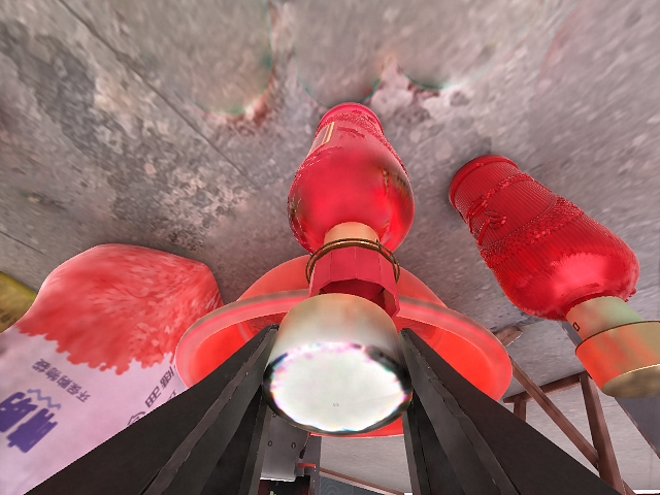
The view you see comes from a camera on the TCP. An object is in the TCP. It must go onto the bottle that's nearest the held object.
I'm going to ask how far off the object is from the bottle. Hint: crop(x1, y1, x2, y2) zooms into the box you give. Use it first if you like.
crop(210, 220, 460, 470)
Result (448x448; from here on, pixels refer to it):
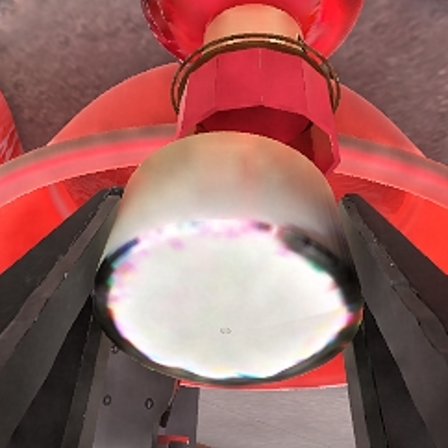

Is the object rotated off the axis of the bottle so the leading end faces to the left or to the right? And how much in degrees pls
left, 1 degree

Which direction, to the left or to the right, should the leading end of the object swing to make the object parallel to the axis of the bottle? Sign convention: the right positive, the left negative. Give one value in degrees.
1

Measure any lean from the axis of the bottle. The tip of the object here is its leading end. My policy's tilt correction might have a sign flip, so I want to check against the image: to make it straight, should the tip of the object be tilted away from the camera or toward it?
The tip should be tilted toward the camera.

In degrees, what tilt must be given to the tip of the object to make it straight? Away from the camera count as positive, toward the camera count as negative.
-13°

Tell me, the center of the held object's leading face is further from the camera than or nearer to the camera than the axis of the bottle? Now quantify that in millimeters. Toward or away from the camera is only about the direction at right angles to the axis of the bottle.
nearer, 0.4 mm

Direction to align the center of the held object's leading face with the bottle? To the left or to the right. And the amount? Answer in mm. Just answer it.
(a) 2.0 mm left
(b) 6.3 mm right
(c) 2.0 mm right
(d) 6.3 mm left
b

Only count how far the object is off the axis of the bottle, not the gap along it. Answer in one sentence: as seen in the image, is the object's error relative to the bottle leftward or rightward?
Its error is leftward.
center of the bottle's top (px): (256, 158)
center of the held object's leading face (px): (228, 214)
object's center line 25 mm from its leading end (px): (224, 332)
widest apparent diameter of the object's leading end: 213 px
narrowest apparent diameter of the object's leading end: 152 px
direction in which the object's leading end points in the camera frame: [0.05, -0.46, 0.89]
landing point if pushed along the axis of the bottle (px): (229, 157)
